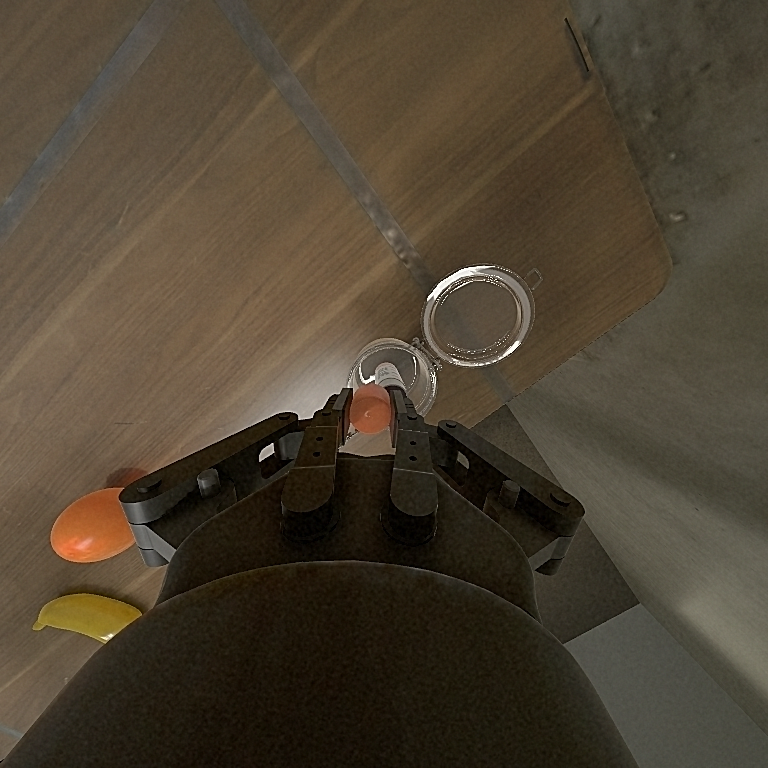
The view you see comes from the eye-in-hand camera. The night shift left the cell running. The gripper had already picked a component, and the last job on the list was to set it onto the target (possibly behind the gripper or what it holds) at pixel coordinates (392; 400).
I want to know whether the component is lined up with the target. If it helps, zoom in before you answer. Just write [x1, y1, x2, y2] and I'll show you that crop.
[310, 320, 430, 440]
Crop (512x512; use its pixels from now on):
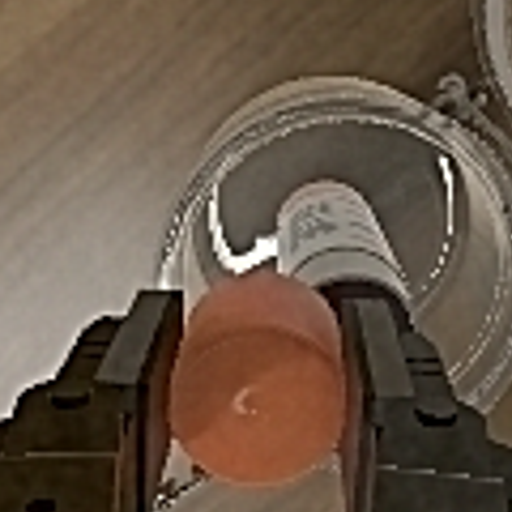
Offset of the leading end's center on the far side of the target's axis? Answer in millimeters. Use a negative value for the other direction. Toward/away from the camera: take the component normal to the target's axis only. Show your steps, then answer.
Leading end at (262, 345), target at (351, 341)
Gap along the axis ≈ 5.3 mm
Pushed straight on, it lands at (262, 335)
Its miss has a component of 14.4 px nearer to the camera
Scale that way ≈ 5.35 px/mm
Offset = 14.4 / 5.35 = 2.7 mm
Answer: -2.7
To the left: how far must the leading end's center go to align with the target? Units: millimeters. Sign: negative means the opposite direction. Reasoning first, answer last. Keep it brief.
Leading end at (262, 345), target at (351, 341)
Gap along the axis ≈ 5.3 mm
Pushed straight on, it lands at (262, 335)
Its miss has a component of 87.8 px to the left
Scale that way ≈ 5.63 px/mm
Offset = 87.8 / 5.63 = 15.6 mm
Answer: -15.6
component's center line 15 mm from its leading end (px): (259, 382)
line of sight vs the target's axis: 19°
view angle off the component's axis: 23°
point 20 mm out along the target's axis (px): (361, 382)
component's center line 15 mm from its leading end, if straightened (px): (260, 376)
